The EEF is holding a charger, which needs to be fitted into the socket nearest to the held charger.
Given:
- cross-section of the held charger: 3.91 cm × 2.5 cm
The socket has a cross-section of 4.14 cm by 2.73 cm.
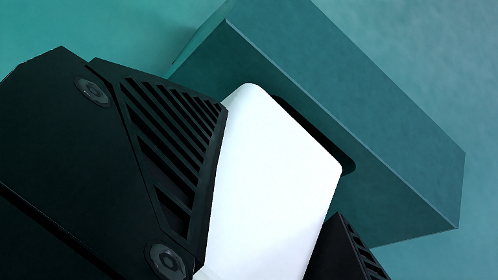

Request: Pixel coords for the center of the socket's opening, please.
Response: (292, 145)
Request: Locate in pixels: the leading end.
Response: (274, 140)
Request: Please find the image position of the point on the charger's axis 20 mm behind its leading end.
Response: (248, 189)
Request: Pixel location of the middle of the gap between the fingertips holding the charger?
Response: (247, 197)
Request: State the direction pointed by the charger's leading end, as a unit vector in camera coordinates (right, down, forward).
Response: [0.39, -0.65, 0.66]
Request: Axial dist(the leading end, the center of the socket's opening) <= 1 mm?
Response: No
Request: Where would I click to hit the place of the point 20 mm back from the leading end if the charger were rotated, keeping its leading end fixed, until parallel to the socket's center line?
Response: (250, 193)
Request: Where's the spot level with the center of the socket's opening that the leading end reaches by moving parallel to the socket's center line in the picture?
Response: (291, 104)
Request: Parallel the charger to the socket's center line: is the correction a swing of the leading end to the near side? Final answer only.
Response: Yes
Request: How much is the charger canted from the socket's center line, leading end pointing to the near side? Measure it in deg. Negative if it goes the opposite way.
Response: -4
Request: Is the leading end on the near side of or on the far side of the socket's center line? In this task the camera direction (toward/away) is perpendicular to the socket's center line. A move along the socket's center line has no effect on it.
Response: Near side
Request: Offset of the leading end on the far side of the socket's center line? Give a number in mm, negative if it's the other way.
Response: -18.3
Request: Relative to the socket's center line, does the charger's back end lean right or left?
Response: Left
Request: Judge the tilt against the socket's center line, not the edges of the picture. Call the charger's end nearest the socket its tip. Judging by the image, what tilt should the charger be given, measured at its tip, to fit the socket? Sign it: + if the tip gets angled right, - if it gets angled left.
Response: -3°
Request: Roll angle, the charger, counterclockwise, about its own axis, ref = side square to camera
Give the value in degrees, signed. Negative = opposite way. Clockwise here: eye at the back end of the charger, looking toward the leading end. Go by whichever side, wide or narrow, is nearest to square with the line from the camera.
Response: -21
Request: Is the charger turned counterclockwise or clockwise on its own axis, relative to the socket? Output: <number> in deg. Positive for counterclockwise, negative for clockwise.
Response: 0
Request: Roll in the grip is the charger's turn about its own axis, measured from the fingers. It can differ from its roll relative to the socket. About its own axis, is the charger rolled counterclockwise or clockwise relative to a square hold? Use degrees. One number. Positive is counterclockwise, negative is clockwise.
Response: 0
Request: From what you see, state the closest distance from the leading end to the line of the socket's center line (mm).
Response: 19.2
